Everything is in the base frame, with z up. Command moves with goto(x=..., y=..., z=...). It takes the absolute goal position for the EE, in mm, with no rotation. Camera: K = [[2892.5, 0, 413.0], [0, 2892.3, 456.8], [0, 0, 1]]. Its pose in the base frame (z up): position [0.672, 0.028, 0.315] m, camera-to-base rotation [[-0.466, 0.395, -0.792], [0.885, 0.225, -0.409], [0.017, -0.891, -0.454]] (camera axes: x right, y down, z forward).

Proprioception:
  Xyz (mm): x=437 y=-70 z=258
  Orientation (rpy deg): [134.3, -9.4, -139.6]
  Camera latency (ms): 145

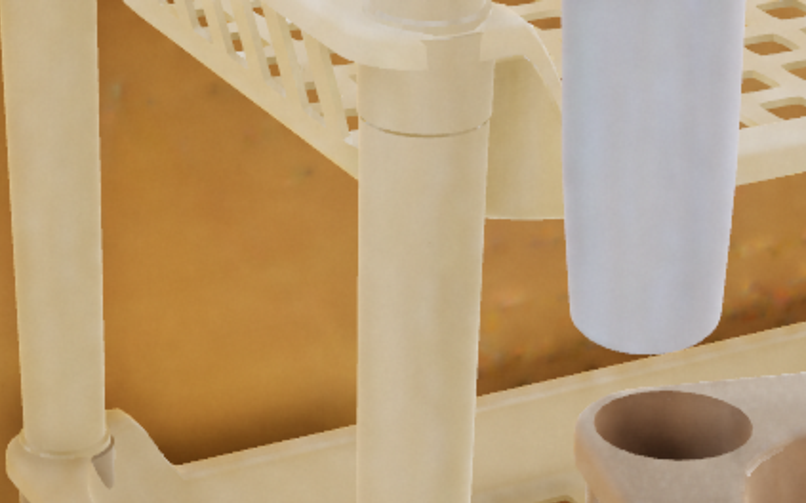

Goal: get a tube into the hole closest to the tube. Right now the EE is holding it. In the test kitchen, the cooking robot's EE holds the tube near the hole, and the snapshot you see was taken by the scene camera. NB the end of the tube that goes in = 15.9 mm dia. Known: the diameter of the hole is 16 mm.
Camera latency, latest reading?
145 ms
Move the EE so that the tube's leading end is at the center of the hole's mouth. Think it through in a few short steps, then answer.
Now at x=437 y=-70 z=258
Move by x=-3 y=3 z=-13
x: 437 - 3 = 434
y: -70 + 3 = -67
z: 258 - 13 = 245
Final answer: goto(x=434, y=-67, z=245)
